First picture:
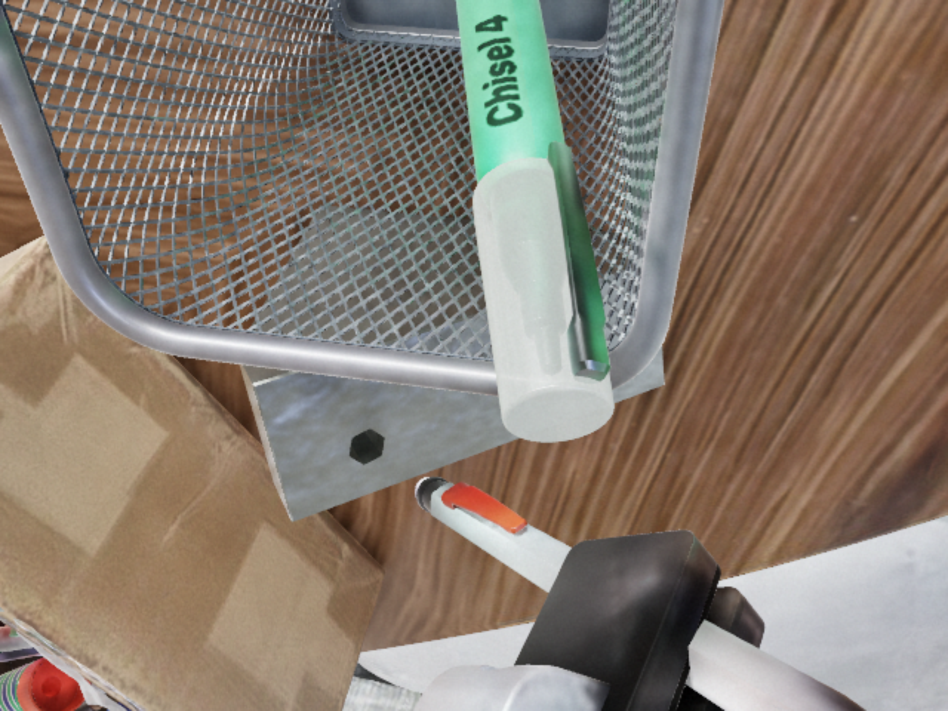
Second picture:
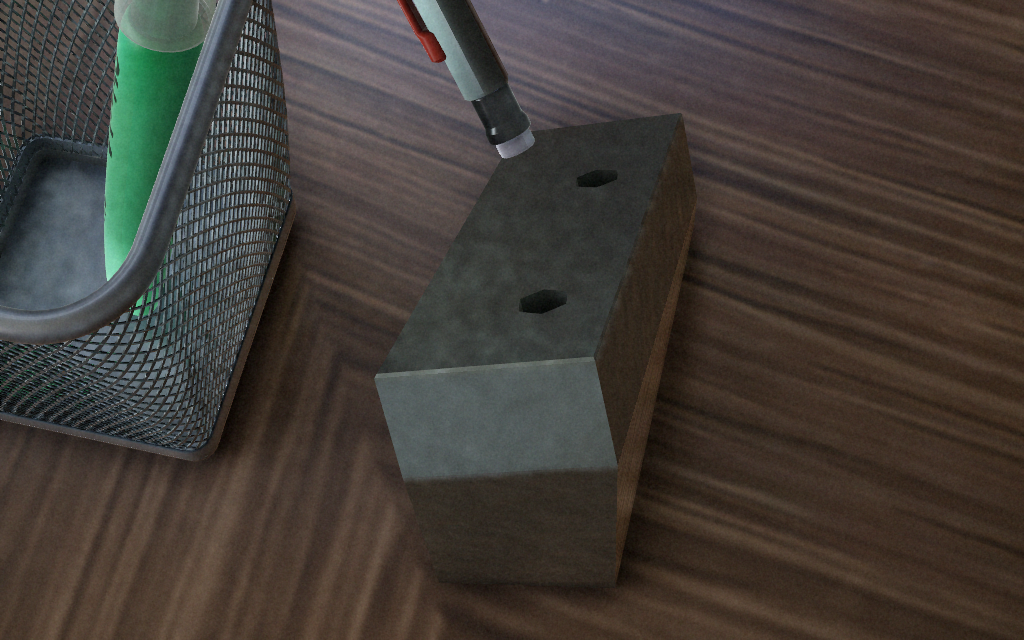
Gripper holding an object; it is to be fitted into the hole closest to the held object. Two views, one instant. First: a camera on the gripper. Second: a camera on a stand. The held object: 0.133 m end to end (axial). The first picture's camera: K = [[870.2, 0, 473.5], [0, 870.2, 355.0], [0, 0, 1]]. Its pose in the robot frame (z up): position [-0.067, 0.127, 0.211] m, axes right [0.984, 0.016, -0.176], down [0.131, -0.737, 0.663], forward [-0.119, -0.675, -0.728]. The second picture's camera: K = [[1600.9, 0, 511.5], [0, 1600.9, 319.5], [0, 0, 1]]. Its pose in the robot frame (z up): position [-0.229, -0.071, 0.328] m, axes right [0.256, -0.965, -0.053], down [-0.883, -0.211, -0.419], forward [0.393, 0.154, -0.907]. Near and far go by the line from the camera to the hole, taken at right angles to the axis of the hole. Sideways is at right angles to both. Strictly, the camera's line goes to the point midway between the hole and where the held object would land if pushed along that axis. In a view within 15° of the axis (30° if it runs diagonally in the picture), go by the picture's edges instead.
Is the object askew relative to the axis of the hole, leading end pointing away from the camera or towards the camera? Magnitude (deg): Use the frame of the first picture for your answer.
away, 14°
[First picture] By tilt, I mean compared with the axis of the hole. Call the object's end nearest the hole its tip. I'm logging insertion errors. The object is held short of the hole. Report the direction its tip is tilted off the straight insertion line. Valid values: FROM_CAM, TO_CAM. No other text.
FROM_CAM
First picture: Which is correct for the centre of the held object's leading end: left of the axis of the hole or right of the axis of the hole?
right
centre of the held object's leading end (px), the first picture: [427, 490]
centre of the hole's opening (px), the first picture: [367, 446]
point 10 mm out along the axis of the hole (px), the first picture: [380, 465]
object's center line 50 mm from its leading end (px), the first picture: [533, 554]
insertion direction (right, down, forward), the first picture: [-0.41, -0.35, 0.84]
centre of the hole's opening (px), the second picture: [542, 301]
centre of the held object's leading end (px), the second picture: [519, 150]
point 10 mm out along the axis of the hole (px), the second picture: [531, 250]
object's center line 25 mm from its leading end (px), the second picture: [451, 18]
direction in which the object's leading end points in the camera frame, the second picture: [0.45, 0.84, 0.29]
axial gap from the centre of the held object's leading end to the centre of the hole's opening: 26.2 mm
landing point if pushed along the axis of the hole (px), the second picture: [550, 286]
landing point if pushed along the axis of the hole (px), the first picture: [388, 439]
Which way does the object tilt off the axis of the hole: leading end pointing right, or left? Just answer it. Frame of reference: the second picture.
right
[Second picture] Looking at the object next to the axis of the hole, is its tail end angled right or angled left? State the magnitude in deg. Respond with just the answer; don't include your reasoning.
left, 14°
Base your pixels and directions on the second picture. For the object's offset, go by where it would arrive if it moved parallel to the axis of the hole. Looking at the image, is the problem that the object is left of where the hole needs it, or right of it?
It's right of it.
